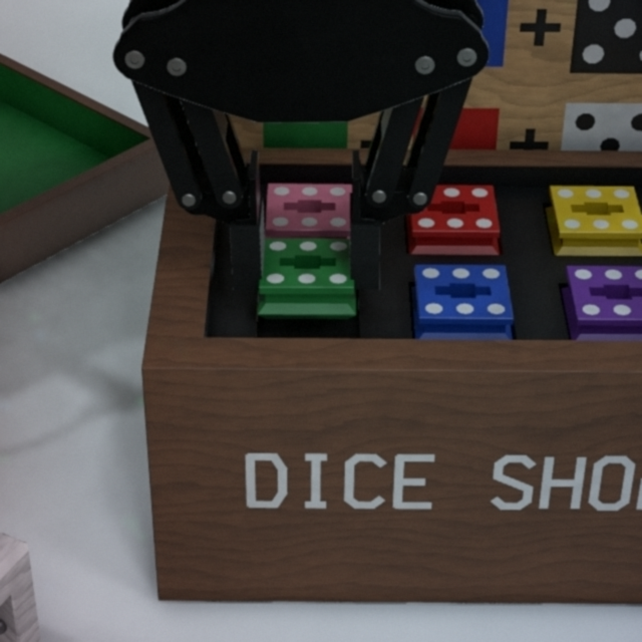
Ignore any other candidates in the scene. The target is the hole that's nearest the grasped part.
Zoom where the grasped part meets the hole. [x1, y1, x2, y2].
[200, 220, 380, 400]
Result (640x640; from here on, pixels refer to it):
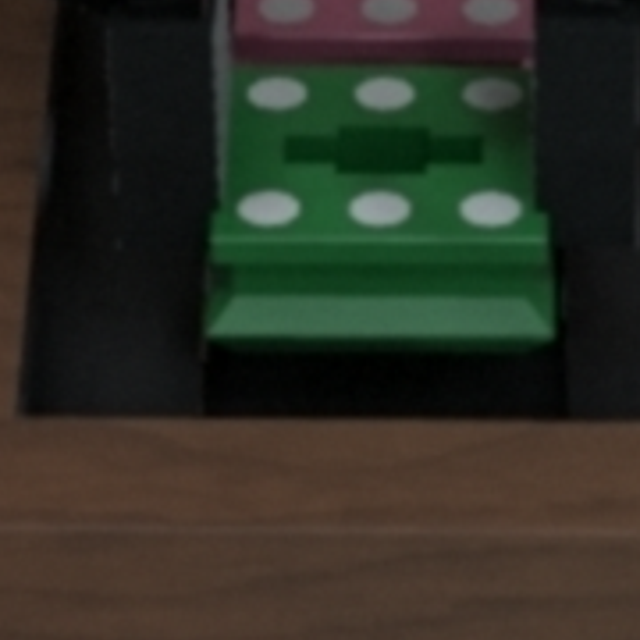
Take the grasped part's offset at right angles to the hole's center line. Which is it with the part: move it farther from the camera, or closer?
Move it closer to the camera, 0.9 mm.
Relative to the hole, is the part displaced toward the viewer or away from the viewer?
Away from the viewer
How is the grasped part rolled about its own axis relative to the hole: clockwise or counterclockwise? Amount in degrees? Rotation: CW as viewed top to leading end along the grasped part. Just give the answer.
Clockwise, 1°
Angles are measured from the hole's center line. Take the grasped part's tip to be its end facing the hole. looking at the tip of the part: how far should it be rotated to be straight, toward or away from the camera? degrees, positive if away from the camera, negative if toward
+3°
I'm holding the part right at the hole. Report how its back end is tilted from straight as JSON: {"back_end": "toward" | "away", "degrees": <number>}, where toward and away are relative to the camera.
{"back_end": "away", "degrees": 3}
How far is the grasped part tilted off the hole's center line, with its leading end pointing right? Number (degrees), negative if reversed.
1
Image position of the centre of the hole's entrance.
(384, 322)
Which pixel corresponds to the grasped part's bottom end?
(383, 271)
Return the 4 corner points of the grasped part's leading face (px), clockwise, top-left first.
(231, 186), (543, 187), (543, 361), (217, 359)
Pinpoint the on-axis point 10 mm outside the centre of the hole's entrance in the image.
(385, 216)
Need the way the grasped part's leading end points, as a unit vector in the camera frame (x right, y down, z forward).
[0.01, 0.83, 0.56]
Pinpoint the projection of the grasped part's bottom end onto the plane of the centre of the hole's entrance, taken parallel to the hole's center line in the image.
(383, 315)
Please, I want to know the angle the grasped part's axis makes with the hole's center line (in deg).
3°
